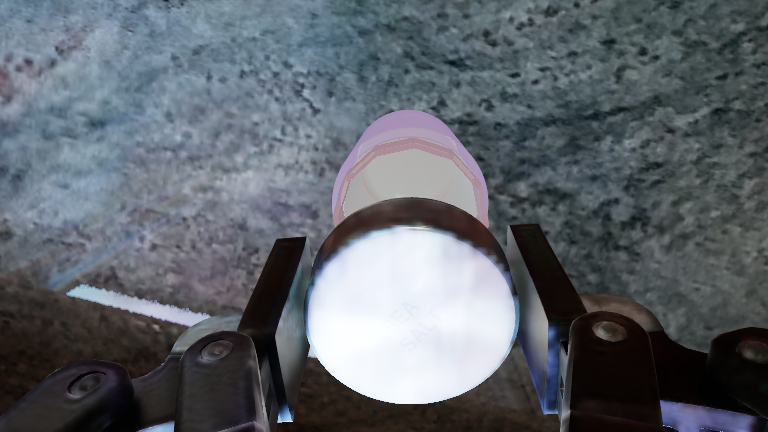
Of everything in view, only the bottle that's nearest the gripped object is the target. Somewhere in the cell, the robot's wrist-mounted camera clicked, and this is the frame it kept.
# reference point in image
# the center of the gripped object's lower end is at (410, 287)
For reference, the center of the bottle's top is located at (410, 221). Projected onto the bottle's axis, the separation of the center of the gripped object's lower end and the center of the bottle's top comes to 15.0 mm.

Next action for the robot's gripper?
Tilt the gripped object's tail end 10.1° to the near side, pivoting on its leading end. Shift the gripped object 1 mm right and 11 mm to the near side. Then push it straight on.

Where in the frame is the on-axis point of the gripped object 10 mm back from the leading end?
(410, 312)

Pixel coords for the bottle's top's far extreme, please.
(413, 293)

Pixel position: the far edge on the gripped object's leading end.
(413, 365)

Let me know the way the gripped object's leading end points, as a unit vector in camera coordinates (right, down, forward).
[0.03, -0.42, 0.91]

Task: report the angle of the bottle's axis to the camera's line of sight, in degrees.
15.1

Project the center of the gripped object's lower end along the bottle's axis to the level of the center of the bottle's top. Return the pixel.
(409, 264)
